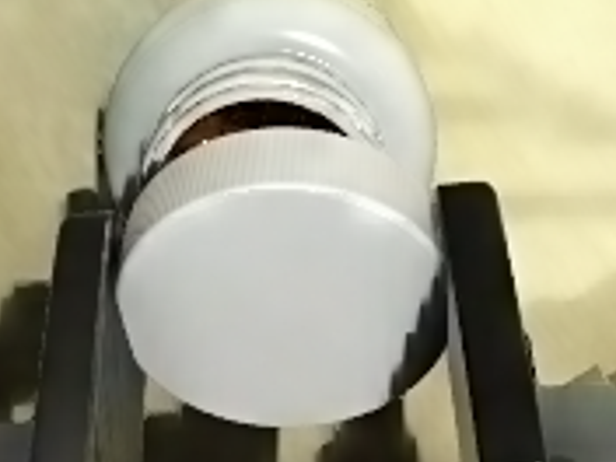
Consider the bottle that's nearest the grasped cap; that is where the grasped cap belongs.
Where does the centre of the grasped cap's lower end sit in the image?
x=285, y=260
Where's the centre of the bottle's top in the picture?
x=264, y=207
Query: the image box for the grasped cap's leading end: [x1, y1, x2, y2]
[124, 126, 447, 368]
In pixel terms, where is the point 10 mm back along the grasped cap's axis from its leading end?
x=285, y=316
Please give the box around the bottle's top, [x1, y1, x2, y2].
[142, 88, 387, 317]
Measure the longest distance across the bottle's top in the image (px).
246 px
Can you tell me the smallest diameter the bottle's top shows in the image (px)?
228 px
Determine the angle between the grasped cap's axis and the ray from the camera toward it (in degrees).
42°
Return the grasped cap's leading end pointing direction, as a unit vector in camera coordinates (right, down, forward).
[-0.05, -0.50, 0.87]
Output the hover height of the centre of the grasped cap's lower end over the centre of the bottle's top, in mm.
19 mm
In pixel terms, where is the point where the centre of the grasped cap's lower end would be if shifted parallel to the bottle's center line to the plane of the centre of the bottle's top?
x=286, y=208
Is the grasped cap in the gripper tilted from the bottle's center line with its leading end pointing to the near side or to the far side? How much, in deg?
near side, 18°
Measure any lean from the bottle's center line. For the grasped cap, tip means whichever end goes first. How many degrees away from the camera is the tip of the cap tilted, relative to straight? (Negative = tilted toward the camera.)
-18°
